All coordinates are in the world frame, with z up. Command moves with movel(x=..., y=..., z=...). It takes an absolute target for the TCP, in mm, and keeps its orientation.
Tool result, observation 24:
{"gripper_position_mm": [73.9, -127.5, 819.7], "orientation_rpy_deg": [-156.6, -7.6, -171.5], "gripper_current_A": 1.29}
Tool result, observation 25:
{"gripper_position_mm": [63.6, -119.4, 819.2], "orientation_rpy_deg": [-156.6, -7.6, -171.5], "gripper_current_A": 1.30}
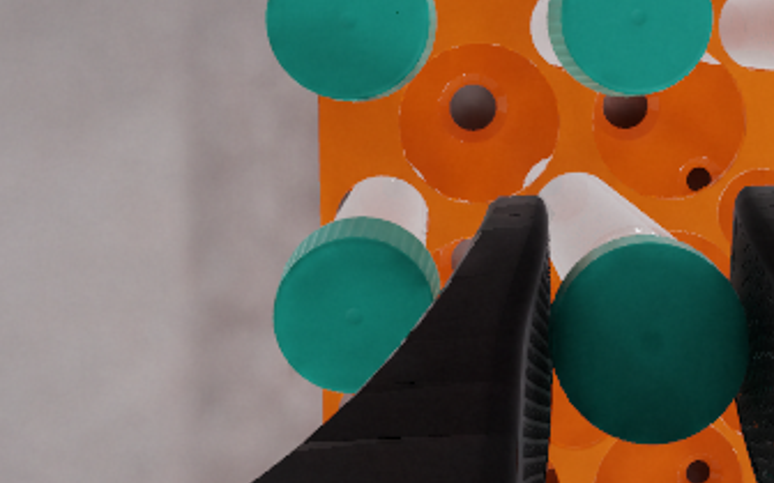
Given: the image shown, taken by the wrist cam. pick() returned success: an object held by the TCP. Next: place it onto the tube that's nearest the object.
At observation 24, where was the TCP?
[73.9, -127.5, 819.7]
